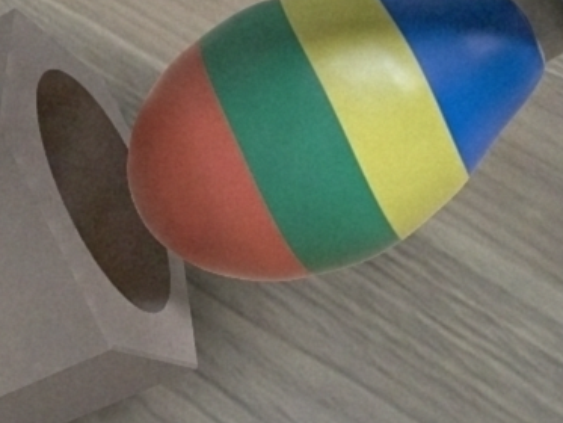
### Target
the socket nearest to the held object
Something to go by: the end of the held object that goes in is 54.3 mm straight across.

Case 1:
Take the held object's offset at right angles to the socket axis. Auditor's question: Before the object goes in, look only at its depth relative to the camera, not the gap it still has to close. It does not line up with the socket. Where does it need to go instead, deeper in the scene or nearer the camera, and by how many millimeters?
Nearer the camera, 5.1 mm

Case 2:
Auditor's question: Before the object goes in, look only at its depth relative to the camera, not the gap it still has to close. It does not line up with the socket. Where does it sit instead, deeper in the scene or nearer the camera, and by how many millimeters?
Deeper in the scene, 5.1 mm

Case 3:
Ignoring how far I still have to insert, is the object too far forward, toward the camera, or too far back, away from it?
It's too far back.

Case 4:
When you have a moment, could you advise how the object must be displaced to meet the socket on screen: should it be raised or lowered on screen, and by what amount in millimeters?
Raised, 7.2 mm
